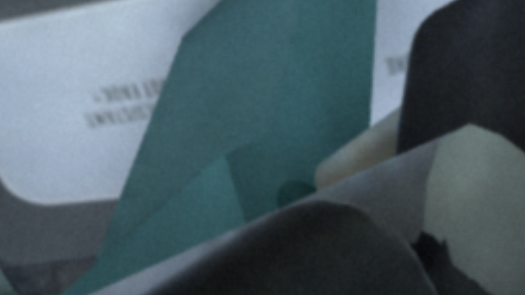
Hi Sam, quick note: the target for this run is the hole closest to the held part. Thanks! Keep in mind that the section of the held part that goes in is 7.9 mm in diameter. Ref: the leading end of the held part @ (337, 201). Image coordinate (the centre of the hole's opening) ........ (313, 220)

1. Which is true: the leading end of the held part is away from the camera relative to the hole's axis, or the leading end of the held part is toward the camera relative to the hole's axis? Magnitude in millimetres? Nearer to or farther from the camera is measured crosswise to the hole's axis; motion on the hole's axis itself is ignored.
0.4 mm away
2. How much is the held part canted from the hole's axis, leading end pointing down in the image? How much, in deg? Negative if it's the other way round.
-3
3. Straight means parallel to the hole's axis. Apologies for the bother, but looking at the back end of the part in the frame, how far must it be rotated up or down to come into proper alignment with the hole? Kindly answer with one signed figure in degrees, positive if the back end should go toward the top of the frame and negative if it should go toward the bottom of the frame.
+3°
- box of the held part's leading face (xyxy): [309, 166, 364, 236]
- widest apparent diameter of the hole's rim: 97 px
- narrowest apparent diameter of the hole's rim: 52 px
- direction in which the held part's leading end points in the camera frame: [-0.76, 0.56, 0.33]
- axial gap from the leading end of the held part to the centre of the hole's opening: 3.2 mm
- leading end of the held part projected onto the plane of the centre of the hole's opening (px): (314, 218)
